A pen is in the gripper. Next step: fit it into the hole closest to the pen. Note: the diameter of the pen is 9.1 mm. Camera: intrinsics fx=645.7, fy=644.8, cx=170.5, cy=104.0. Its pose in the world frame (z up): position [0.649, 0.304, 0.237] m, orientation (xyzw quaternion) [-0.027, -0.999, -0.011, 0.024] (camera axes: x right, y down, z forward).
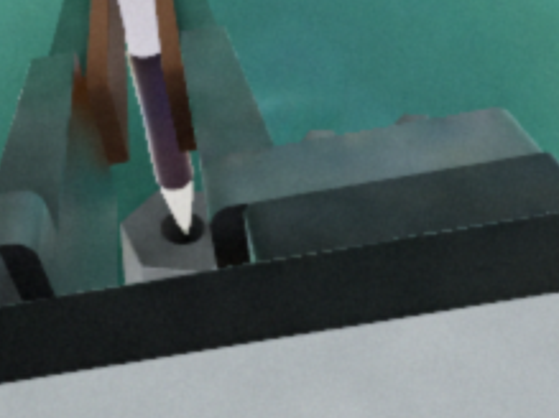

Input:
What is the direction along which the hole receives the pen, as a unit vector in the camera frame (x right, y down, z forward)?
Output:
[0.02, 0.82, 0.57]

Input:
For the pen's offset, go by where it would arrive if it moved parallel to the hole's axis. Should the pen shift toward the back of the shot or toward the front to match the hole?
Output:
Toward the back

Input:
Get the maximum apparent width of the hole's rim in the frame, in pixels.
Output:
46 px

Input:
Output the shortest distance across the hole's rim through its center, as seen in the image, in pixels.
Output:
33 px

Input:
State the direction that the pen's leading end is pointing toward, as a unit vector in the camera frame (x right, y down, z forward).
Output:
[0.15, 0.79, 0.59]

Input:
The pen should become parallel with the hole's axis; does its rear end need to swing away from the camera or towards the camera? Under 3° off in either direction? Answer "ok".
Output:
ok

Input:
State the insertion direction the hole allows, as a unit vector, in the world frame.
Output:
[0.00, 0.84, -0.55]

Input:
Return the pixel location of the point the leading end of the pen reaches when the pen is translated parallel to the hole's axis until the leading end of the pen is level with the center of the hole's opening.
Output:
(186, 237)

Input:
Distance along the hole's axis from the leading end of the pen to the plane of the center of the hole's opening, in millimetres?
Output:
1.1 mm

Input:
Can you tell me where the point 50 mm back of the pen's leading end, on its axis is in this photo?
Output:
(154, 77)

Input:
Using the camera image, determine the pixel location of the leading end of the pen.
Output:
(186, 234)

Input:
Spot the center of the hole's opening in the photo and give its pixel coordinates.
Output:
(182, 227)

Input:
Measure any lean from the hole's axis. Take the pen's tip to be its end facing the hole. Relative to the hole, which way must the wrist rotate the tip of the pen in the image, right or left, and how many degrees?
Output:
Left, 8 degrees

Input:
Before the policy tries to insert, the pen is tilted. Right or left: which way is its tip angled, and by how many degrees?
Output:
Right, 8 degrees

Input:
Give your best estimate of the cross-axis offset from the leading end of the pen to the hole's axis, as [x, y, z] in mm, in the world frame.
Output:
[0.8, -2.0, -3.0]

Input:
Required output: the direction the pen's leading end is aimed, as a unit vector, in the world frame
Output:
[-0.14, 0.81, -0.56]
